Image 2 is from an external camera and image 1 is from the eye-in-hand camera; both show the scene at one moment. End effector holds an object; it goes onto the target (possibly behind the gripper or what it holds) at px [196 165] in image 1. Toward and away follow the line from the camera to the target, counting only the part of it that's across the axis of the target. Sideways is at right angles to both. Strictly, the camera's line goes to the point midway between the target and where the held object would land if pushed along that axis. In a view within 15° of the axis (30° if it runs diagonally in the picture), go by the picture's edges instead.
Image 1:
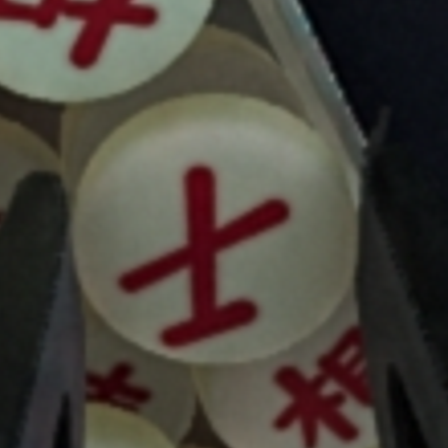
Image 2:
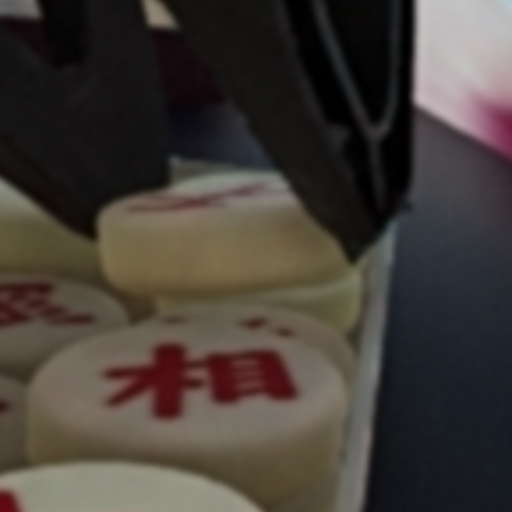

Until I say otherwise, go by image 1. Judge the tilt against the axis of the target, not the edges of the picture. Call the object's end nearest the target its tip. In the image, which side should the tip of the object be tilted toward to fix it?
Left

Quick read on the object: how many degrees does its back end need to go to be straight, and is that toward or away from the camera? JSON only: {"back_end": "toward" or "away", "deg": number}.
{"back_end": "away", "deg": 7.8}
